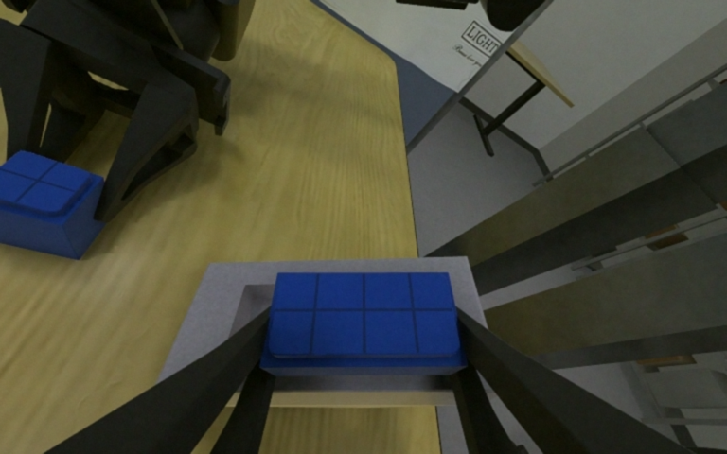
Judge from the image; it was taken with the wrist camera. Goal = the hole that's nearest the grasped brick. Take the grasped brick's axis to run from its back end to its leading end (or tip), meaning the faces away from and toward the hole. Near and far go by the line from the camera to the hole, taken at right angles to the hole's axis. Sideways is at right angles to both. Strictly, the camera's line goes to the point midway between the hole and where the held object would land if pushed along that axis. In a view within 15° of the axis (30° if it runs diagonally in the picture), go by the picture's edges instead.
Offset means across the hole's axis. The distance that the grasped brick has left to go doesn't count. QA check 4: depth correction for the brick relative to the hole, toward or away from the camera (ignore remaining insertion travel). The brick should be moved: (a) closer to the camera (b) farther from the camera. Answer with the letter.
b
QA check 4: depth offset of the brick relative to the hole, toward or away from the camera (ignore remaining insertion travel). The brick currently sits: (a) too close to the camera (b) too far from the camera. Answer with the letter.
a
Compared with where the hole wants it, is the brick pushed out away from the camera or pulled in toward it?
Pulled in
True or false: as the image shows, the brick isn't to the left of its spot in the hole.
True
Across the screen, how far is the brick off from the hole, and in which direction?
19.1 mm to the right
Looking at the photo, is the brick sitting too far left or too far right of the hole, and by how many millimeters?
Too far right, 19.1 mm
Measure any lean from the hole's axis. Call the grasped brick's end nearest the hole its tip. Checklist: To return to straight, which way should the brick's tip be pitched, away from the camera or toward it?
The tip should be pitched 6° toward the camera.
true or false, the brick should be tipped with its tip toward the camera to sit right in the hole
true
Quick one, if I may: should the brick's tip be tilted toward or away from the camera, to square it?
Toward
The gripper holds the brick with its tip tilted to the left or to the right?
The tip is tilted to the left.
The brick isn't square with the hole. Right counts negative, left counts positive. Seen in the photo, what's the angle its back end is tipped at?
-2°
